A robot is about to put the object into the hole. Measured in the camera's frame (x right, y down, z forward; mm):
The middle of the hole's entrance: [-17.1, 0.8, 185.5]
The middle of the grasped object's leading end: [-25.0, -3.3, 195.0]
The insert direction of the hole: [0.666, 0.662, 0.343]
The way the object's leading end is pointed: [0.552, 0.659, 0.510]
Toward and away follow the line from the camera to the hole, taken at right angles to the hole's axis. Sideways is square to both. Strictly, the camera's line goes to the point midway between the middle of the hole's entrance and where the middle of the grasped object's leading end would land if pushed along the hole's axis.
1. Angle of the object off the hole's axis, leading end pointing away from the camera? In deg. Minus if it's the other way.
11
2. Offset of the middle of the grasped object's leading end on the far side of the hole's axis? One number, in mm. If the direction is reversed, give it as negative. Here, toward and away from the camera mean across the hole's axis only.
12.0
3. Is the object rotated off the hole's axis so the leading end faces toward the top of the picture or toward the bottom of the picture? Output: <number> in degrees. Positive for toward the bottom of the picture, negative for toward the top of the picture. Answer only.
4
